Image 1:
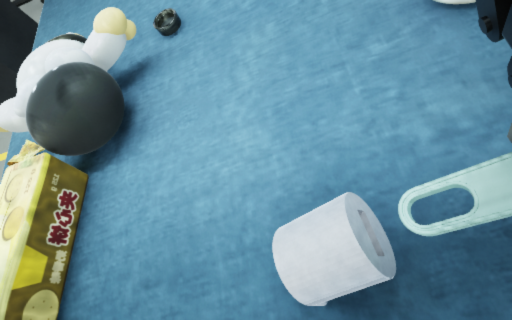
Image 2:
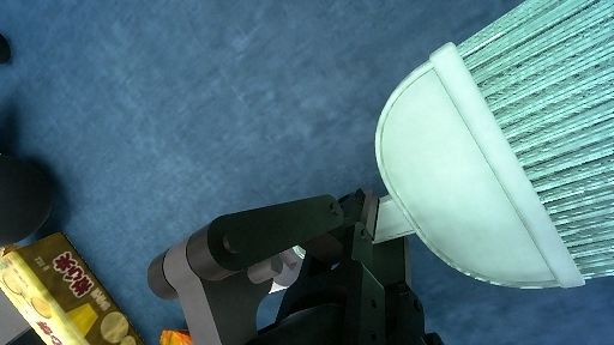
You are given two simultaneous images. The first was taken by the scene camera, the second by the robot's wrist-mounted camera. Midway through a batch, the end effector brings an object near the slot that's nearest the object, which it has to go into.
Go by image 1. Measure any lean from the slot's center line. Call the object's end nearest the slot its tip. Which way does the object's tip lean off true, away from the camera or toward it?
Toward

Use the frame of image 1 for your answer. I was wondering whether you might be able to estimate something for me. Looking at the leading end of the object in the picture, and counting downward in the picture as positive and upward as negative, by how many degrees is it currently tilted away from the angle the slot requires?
-7°
